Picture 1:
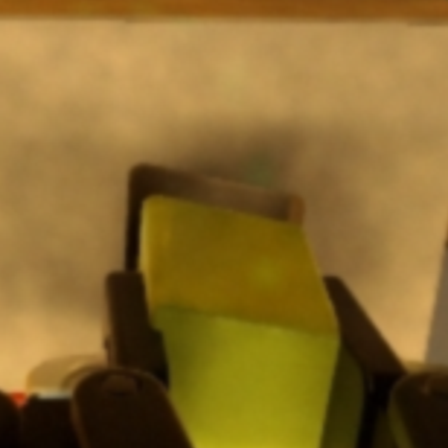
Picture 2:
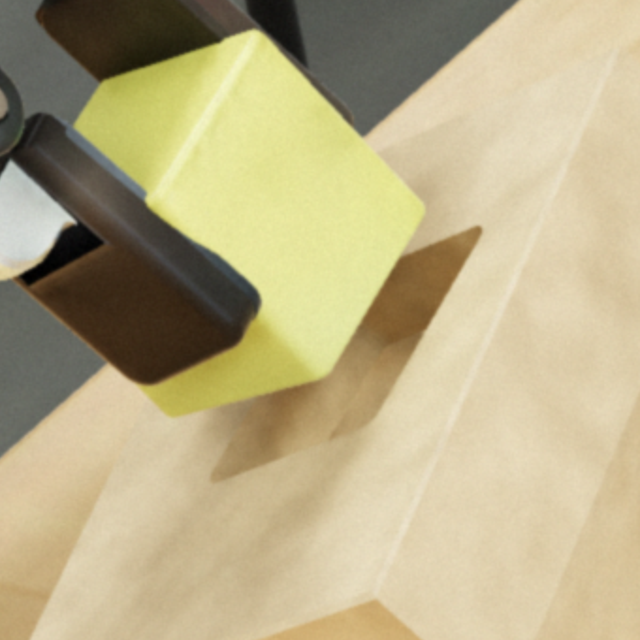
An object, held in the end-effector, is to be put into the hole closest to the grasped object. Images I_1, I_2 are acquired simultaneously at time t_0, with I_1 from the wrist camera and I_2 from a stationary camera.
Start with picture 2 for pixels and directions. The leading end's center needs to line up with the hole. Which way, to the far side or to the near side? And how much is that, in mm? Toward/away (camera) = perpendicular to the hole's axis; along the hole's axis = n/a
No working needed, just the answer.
0 mm
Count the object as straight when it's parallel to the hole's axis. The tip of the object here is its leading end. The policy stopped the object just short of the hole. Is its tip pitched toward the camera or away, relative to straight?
Its tip is pitched away from the camera.
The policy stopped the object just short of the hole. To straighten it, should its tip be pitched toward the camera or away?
Its tip should be pitched toward the camera.
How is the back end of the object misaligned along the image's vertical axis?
Tilted up
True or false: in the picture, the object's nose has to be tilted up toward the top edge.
True
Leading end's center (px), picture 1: [216, 278]
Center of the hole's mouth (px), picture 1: [211, 259]
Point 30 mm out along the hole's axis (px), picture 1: [235, 340]
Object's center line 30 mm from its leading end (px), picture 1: [238, 383]
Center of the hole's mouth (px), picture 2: [345, 355]
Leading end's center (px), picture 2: [298, 314]
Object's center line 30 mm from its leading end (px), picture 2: [147, 157]
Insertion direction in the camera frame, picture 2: [0.70, 0.62, 0.35]
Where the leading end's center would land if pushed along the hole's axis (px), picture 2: [343, 356]
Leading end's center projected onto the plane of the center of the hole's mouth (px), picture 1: [211, 258]
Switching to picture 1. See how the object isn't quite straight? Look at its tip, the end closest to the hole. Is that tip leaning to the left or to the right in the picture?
Right
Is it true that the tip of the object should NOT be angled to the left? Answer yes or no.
no
